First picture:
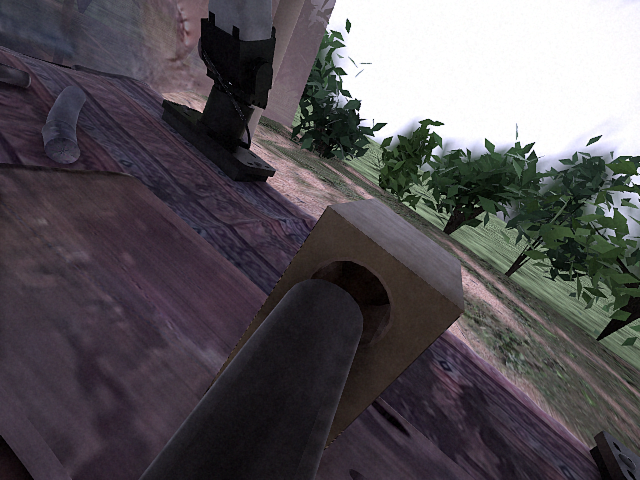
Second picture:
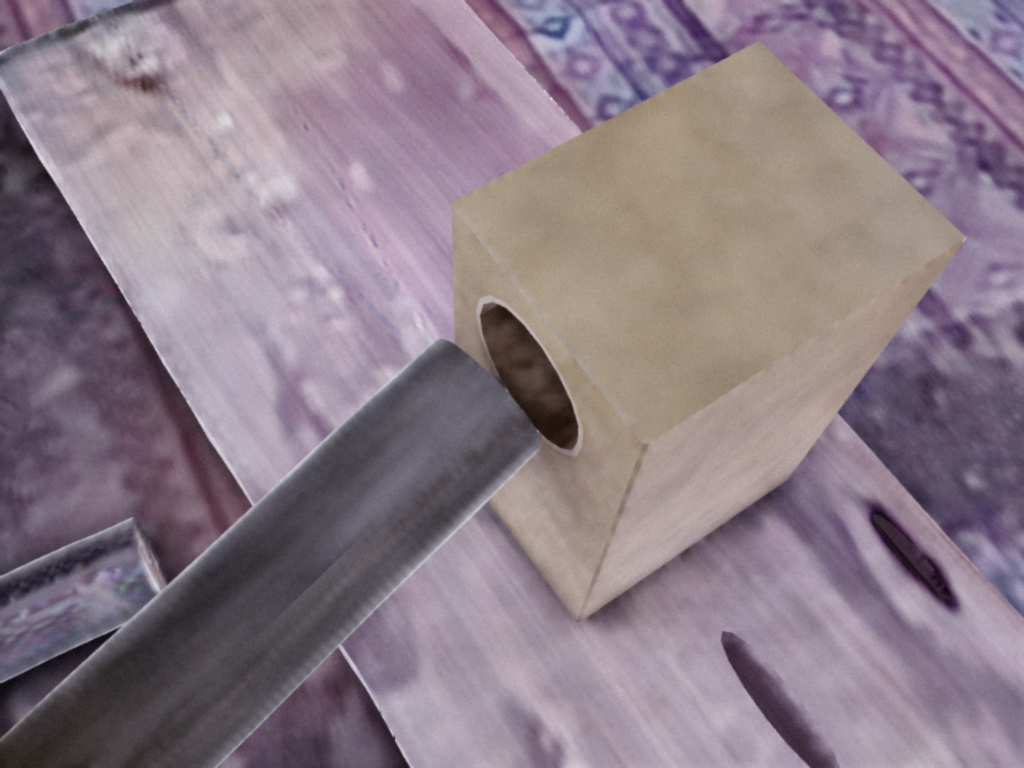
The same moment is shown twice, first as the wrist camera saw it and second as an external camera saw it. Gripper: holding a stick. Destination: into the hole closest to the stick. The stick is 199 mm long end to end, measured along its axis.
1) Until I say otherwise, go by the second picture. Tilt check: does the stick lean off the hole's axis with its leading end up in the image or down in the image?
Up

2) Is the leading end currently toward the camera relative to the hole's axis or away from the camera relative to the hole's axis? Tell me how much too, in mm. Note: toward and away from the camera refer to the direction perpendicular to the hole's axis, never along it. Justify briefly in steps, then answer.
The second picture: leading end at (487, 394), hole at (527, 376)
The first picture: leading end at (321, 315), hole at (346, 303)
Let g be the gap along the axis, d the offset away from the second picture's camera, and s the offset downward in the second picture
s ≈ -0.8 mm
In the second picture it looks 6.7 mm out along the axis: 0.95 g + 0.31 d = 6.7
In the first picture it looks 7.0 mm out along the axis: 0.47 g + 0.84 d + 0.28 s = 7.0
Solving: g = 5.2 mm, d = 5.7 mm
Final answer: 5.7 mm away

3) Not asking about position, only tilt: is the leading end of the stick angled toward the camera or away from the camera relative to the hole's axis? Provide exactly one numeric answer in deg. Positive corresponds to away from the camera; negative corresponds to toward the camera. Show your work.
If it were straight, the stick would be seen about 75° from end-on
It's seen about 78° from end-on
Its tail end leans 78 - 75 = 3° away from the camera, so its leading end points toward the camera
Final answer: -3
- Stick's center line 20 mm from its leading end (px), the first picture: (293, 369)
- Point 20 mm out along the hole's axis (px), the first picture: (317, 334)
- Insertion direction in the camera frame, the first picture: [0.39, -0.16, 0.90]
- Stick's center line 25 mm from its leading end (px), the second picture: (366, 510)
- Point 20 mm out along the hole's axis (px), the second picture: (412, 445)
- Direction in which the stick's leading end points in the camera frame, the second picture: [0.70, -0.67, 0.23]
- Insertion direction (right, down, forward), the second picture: [0.82, -0.49, 0.29]
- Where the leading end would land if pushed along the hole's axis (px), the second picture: (515, 378)
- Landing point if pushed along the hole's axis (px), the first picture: (328, 309)

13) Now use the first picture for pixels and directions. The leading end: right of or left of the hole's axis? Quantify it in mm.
5.3 mm left

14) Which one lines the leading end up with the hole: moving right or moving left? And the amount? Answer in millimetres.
5.3 mm right

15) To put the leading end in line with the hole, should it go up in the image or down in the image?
Up

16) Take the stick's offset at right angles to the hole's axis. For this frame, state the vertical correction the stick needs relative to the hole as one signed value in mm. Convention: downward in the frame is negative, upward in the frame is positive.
+2.5 mm

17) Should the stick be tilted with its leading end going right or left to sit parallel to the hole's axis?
Right

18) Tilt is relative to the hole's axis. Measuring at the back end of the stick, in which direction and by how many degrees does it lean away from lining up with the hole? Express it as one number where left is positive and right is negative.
-4°
